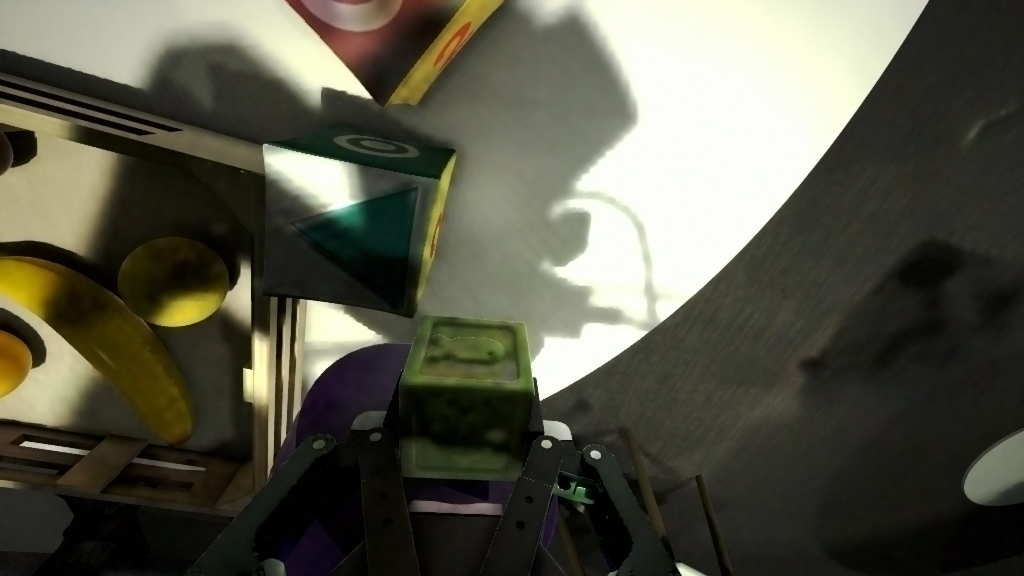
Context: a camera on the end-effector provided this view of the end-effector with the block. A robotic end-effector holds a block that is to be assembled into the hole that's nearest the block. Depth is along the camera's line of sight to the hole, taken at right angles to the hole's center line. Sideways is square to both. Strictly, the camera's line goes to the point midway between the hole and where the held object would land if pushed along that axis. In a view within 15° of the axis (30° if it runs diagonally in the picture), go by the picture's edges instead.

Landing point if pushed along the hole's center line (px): [451, 451]
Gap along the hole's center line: 14.8 mm
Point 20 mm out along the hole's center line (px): [463, 414]
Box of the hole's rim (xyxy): [385, 384, 489, 502]
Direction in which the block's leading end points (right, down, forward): [-0.11, 0.89, 0.44]
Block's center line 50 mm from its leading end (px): [471, 354]
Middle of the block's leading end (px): [465, 434]
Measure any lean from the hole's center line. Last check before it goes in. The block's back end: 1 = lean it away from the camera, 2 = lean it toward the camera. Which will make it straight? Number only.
1
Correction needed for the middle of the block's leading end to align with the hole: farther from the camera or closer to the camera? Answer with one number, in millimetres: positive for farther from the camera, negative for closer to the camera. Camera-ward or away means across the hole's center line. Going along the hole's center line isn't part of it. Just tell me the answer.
4.4
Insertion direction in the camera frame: [-0.53, 0.77, 0.37]
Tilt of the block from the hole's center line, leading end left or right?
Right
